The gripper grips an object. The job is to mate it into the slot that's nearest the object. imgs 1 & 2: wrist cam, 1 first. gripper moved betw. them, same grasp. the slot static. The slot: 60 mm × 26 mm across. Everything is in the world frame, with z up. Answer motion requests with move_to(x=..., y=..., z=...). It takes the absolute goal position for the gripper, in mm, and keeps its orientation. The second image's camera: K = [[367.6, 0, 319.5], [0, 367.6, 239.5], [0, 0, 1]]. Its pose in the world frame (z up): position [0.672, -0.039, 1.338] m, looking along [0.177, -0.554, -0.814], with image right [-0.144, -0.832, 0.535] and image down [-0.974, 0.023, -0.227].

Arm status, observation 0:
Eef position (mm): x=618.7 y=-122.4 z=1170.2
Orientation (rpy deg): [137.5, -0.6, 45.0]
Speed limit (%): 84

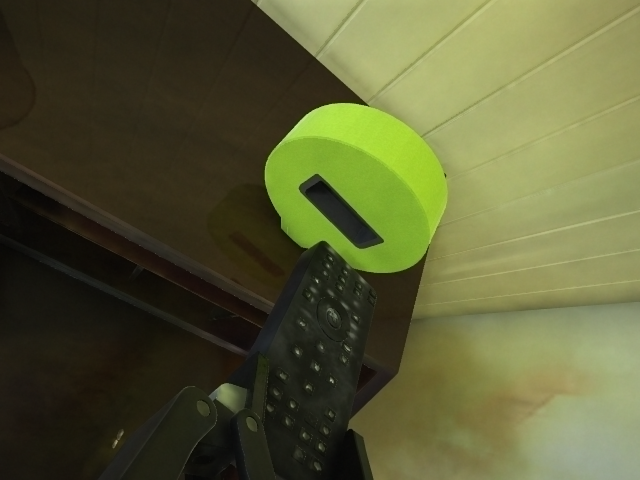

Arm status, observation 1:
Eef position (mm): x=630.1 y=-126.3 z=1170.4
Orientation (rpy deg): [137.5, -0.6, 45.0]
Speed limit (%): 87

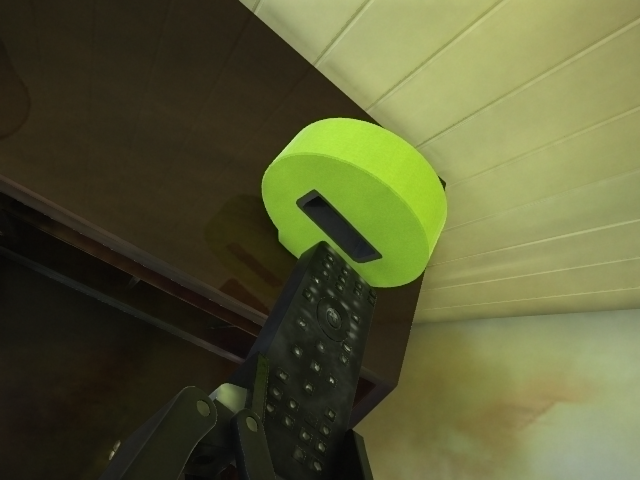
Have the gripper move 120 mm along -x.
move_to(x=510.1, y=-126.3, z=1170.4)
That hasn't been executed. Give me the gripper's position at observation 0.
x=618.7 y=-122.4 z=1170.2
